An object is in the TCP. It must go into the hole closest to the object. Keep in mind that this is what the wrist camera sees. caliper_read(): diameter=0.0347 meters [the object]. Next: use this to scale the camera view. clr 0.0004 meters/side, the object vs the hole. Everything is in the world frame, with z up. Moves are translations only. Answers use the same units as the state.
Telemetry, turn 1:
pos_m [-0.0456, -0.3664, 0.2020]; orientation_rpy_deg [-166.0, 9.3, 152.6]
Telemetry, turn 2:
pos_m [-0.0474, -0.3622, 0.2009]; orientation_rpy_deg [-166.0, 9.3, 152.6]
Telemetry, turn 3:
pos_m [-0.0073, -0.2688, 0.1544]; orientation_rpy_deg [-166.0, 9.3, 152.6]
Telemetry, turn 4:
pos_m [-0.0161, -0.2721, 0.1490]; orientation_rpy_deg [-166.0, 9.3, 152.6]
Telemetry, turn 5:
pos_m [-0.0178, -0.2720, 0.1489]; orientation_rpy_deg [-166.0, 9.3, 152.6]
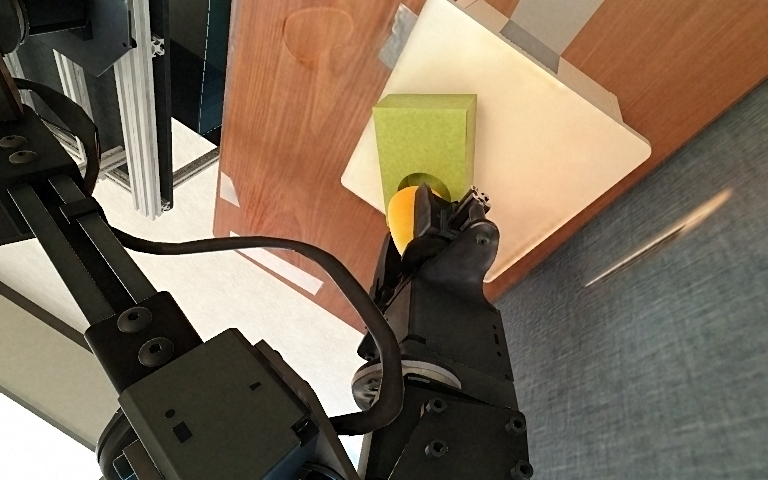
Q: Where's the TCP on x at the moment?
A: -0.0178
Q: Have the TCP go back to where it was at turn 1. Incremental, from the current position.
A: [-0.0278, -0.0944, 0.0531]
